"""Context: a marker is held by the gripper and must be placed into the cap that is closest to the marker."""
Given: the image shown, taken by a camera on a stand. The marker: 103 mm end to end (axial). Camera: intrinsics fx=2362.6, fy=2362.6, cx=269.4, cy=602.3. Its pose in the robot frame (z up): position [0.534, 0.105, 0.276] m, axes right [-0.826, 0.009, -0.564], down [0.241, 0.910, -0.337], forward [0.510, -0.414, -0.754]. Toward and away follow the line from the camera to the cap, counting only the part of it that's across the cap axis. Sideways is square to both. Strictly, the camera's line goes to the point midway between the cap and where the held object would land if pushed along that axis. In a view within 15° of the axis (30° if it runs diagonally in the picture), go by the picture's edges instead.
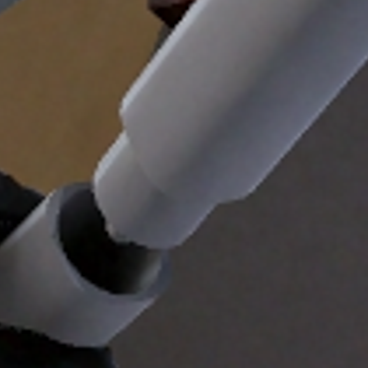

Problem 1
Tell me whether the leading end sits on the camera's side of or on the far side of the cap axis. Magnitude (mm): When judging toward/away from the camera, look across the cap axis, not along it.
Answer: 0 mm

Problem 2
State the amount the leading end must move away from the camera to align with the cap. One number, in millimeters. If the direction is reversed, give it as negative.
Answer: 0

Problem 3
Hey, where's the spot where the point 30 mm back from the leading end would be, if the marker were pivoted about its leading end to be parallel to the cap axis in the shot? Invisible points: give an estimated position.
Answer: (297,65)

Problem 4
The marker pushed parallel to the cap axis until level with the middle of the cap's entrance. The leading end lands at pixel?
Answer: (111,239)

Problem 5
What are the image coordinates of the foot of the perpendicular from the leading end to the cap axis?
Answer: (114,237)

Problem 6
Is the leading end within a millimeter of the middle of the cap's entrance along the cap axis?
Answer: yes

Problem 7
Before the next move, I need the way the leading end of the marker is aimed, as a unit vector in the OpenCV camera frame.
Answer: [-0.47, 0.40, 0.79]

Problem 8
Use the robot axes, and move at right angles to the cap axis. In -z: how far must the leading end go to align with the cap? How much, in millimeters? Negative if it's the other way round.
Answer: 0

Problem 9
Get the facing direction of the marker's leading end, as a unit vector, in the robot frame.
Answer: [0.89, 0.03, -0.46]

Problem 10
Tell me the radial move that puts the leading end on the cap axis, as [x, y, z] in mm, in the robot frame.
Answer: [0.1, 0.3, 0.2]

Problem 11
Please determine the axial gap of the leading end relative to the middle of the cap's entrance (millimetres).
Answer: 1 mm

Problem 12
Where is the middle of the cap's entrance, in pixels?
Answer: (109,241)

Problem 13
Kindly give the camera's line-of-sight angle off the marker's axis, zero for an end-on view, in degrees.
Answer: 42°

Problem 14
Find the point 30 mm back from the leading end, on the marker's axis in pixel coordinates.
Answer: (268,46)

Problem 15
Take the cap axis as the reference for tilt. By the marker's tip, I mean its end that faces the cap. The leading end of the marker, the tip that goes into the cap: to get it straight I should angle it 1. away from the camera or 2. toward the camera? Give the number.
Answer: 2

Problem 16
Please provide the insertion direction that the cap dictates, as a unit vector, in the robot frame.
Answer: [0.93, 0.00, -0.38]

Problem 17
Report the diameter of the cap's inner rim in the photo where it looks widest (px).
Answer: 121 px

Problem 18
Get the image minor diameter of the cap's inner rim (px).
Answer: 86 px

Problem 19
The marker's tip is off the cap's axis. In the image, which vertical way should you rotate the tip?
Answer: Up

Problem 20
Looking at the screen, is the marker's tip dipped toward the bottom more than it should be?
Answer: Yes
